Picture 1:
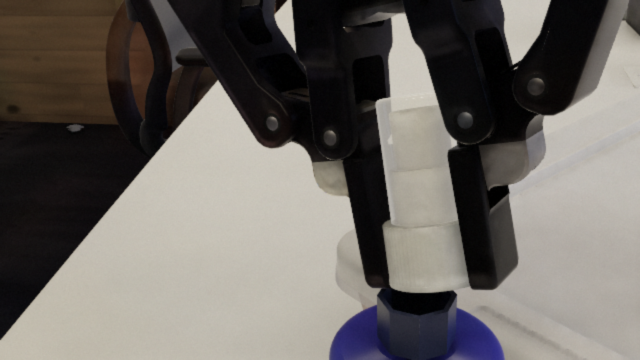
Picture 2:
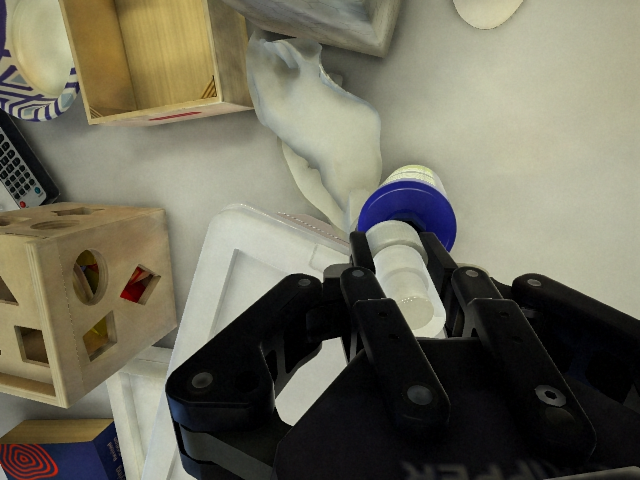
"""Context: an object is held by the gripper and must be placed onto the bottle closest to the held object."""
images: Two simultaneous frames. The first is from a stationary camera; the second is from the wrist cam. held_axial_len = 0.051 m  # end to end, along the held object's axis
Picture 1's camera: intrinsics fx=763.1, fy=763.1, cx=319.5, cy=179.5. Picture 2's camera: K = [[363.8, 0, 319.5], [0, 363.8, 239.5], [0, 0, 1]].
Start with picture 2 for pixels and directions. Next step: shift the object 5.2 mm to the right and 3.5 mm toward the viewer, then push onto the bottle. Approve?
Not yet. Swing the object's back end 17 degrees to the left and 12 degrees toward the viewer, pivoting on its leading end. Then make that move, and push it straight on.
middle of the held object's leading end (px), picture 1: (439, 278)
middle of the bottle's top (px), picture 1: (416, 294)
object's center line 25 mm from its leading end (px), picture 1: (427, 189)
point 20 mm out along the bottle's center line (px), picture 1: (417, 232)
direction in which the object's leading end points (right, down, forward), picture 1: [0.15, 0.98, 0.10]
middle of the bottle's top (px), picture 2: (403, 239)
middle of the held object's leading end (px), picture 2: (389, 246)
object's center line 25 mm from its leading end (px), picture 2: (400, 278)
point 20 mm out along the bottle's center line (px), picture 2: (401, 251)
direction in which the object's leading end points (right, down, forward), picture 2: [0.00, -0.49, 0.87]
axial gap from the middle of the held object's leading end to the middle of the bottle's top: 5.4 mm
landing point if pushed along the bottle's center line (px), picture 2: (390, 243)
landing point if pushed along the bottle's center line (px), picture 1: (439, 295)

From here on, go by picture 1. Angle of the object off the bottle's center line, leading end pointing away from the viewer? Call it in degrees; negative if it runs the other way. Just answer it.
-19

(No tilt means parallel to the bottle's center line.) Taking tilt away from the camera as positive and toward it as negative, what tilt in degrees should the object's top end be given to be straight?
-19°
